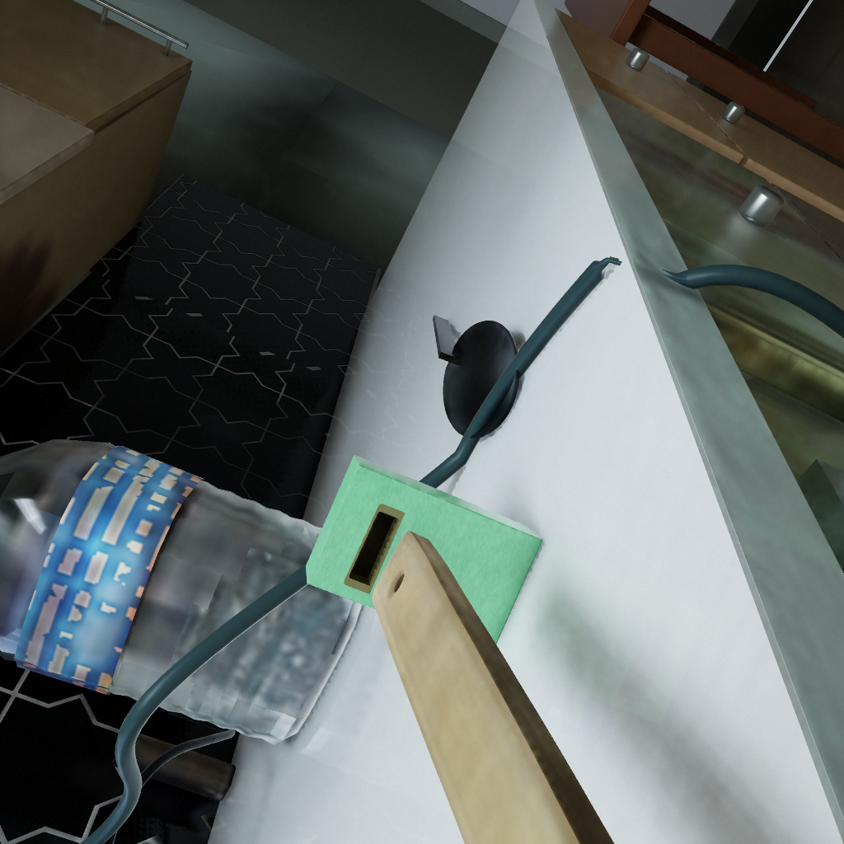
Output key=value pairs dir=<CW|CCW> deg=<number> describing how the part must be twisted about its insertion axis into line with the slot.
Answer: dir=CCW deg=4
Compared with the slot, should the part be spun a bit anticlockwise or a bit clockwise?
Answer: anticlockwise
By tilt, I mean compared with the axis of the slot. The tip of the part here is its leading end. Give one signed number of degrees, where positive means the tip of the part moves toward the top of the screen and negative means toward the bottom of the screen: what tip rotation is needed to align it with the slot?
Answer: -2
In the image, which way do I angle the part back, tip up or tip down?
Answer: Tip down
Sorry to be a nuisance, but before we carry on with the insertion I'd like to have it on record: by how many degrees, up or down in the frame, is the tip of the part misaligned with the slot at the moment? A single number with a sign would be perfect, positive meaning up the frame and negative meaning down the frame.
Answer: +2°
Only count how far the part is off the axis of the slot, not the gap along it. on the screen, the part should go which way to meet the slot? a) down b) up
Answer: a
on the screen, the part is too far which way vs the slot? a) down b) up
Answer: b
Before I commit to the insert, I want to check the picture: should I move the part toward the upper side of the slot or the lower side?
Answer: Move it toward the lower side in the picture.
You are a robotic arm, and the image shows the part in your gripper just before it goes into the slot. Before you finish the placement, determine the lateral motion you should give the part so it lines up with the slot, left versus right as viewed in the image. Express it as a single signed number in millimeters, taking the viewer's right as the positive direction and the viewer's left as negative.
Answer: -3 mm
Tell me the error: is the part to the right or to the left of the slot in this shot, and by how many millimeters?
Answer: To the right, 3 millimeters
